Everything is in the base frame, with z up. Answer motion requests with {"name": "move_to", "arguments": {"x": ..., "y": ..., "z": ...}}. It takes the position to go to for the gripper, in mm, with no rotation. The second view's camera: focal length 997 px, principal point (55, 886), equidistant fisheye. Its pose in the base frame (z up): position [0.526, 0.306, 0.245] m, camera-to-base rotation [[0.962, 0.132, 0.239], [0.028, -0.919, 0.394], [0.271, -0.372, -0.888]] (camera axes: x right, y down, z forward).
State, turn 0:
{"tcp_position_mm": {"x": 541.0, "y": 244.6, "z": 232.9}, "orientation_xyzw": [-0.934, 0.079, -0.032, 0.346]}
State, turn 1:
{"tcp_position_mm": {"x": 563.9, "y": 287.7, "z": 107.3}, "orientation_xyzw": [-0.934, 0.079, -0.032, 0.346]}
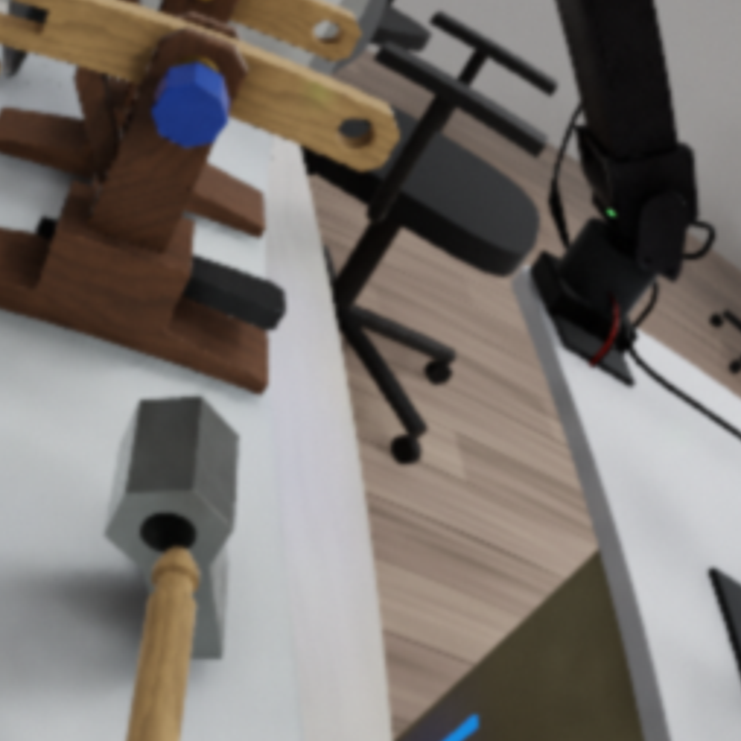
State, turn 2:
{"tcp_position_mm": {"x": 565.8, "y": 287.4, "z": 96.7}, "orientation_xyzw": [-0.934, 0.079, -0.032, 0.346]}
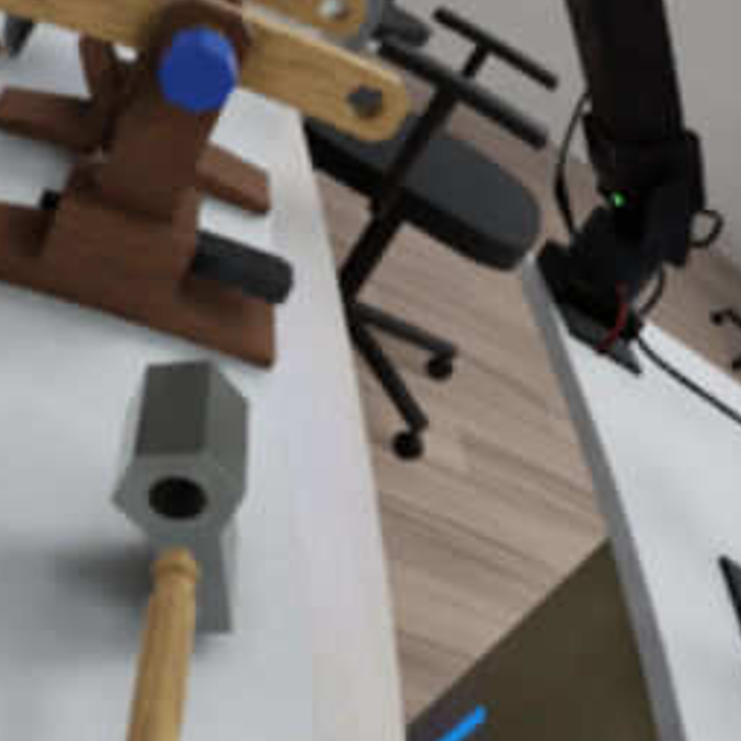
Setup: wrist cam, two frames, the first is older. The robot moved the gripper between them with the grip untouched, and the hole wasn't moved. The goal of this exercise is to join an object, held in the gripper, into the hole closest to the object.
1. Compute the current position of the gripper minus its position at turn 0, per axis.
{"x": 24.8, "y": 42.8, "z": -136.2}
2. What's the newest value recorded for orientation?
[-0.934, 0.079, -0.032, 0.346]
